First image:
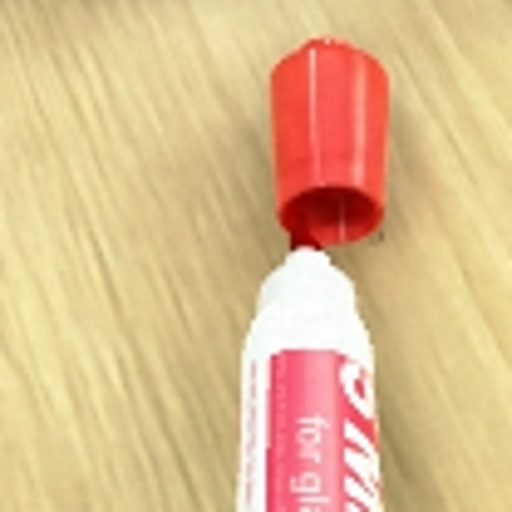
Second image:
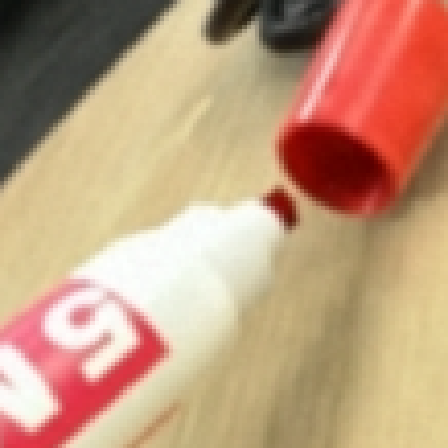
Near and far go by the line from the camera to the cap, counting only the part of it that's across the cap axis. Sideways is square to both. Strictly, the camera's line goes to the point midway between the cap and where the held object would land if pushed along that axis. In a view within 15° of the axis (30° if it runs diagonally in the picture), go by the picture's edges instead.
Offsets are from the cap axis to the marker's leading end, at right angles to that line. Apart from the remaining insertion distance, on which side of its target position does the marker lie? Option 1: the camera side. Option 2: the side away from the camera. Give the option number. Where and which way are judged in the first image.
1

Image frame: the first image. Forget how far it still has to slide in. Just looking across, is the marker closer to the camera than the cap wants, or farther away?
closer

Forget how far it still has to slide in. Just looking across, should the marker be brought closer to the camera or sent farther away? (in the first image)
farther away

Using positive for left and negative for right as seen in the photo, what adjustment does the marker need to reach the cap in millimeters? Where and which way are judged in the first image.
-4.0 mm

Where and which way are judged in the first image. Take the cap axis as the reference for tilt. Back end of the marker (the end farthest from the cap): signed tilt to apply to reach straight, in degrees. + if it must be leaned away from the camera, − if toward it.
16°
